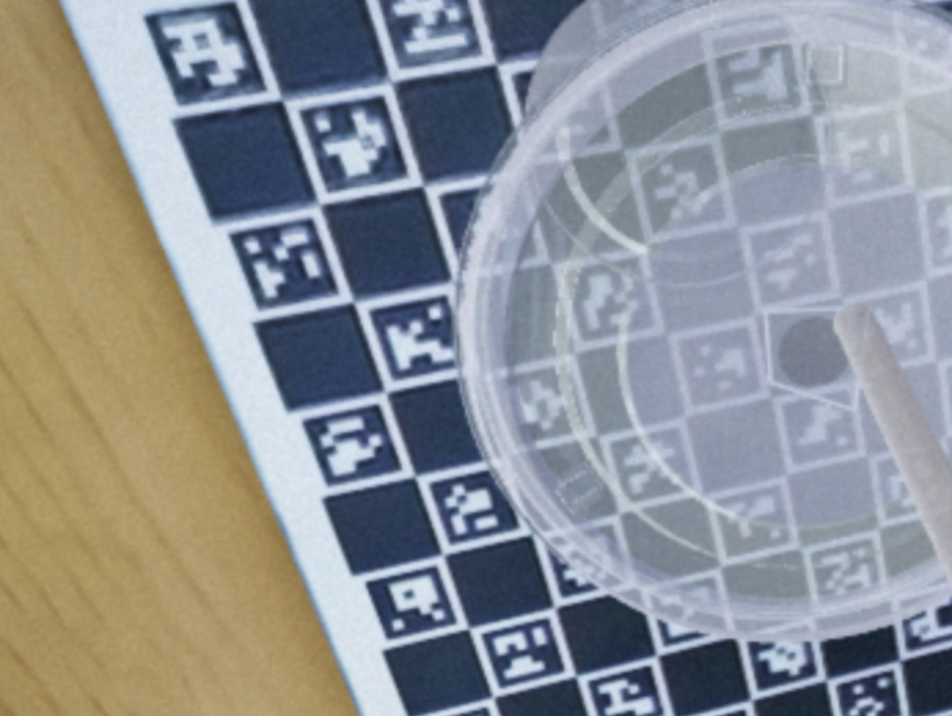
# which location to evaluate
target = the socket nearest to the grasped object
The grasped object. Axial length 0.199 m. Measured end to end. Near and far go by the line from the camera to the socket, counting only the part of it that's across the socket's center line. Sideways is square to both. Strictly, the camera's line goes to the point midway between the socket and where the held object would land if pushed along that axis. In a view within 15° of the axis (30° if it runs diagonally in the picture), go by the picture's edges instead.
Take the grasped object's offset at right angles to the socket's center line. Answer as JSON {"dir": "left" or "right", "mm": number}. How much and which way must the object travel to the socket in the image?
{"dir": "left", "mm": 6.0}
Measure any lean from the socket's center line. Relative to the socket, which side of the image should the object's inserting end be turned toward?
Left
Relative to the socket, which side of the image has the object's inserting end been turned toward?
Right
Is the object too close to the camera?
Yes.
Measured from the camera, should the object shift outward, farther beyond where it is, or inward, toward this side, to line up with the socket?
Outward
